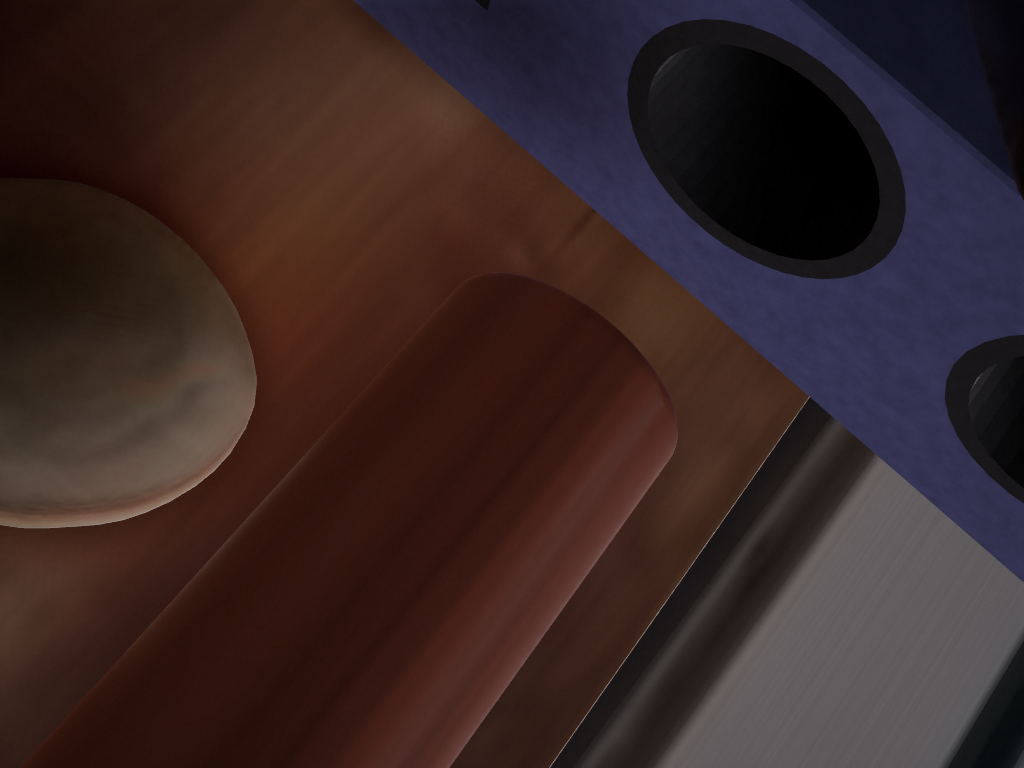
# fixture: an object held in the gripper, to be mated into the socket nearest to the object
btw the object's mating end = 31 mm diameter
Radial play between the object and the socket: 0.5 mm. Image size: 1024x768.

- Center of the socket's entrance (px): (757, 158)
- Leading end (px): (566, 368)
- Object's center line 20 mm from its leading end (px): (463, 496)
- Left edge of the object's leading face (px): (462, 283)
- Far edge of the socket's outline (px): (707, 215)
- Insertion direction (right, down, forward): [0.63, -0.70, 0.35]
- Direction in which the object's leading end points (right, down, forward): [0.58, -0.70, 0.43]
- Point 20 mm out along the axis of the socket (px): (660, 268)
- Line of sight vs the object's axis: 62.3°
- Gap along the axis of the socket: 34.1 mm
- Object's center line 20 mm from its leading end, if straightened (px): (454, 495)
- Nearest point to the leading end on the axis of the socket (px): (585, 353)
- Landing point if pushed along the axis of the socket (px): (732, 180)

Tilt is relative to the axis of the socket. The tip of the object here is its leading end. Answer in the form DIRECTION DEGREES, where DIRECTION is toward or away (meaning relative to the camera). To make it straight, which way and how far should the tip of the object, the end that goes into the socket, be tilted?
toward 4.7

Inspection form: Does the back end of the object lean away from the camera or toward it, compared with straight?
The back end leans 4.7° toward the camera.

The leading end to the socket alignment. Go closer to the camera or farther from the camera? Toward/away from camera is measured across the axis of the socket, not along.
Closer

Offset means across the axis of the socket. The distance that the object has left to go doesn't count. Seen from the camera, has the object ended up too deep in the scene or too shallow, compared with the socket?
Too deep

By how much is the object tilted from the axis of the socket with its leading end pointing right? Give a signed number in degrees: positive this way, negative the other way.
-2.2
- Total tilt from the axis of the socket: 5.2°
